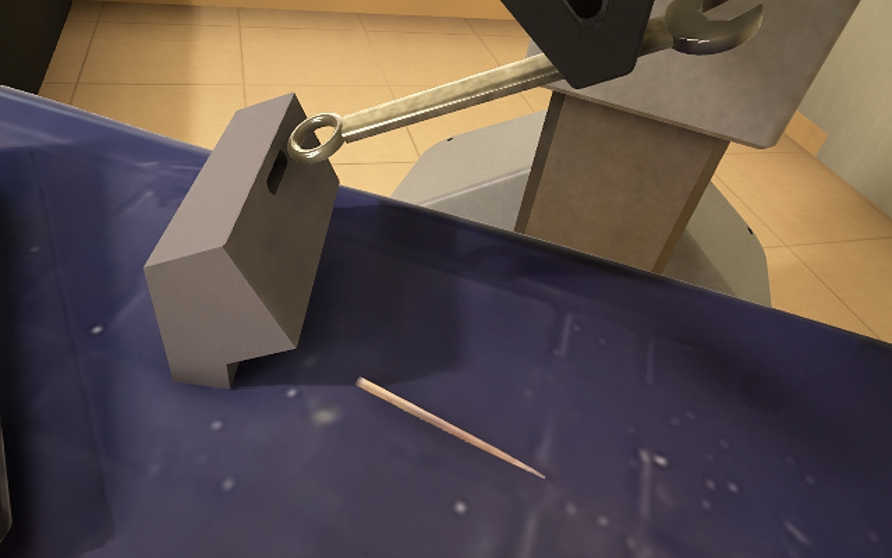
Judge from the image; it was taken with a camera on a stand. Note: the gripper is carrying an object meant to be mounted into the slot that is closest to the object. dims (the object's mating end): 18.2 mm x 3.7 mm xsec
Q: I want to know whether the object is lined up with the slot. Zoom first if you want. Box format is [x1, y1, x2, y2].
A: [220, 0, 540, 320]
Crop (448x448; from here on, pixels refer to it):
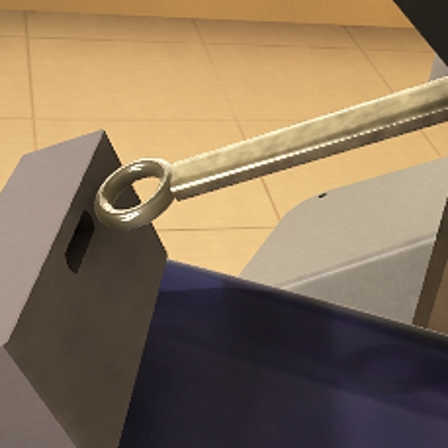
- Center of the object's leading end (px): (95, 205)
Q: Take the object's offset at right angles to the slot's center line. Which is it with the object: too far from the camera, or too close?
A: Too far from the camera, 7 mm.
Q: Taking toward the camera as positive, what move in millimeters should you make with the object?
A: 7 mm
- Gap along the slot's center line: 2 mm
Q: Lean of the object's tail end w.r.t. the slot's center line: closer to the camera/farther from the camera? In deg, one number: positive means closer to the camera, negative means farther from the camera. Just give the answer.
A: 1
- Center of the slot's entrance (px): (80, 240)
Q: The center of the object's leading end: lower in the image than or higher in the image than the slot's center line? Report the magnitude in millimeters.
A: Higher, 6 mm
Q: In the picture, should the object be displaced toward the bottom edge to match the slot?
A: Yes
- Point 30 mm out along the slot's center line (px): (223, 198)
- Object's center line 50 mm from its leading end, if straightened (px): (334, 133)
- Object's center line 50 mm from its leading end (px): (333, 132)
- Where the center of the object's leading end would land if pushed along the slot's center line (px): (85, 208)
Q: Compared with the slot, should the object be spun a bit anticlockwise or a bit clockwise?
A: clockwise
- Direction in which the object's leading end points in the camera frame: [-0.95, 0.22, 0.23]
